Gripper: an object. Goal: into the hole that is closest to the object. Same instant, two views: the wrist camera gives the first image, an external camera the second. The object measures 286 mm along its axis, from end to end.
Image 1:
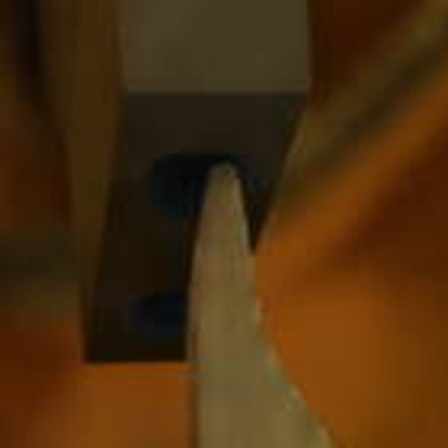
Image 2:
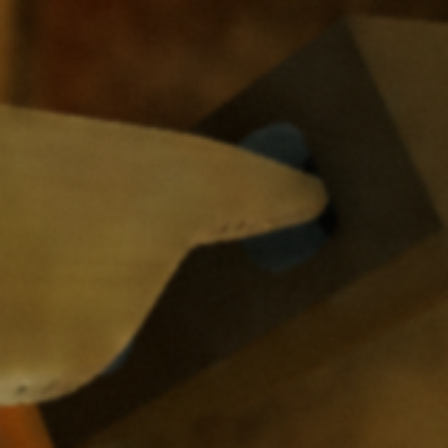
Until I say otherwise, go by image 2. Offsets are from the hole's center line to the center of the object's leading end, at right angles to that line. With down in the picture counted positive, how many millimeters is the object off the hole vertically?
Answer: 1 mm
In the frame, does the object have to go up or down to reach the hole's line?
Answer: It has to go up in the frame.
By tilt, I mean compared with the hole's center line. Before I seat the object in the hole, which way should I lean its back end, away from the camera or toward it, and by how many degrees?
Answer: Away from the camera, by 2 degrees.
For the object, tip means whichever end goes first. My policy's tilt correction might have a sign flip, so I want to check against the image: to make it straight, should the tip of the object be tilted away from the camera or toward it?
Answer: The tip should be tilted toward the camera.
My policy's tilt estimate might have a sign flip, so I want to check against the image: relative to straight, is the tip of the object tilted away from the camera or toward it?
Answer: The tip is tilted away from the camera.
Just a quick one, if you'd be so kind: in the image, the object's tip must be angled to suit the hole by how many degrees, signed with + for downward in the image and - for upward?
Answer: -5°
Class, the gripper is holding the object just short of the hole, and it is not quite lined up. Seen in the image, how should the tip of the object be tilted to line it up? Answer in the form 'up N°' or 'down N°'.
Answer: up 5°
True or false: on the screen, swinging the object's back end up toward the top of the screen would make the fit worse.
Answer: True
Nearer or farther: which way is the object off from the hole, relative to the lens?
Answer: Nearer
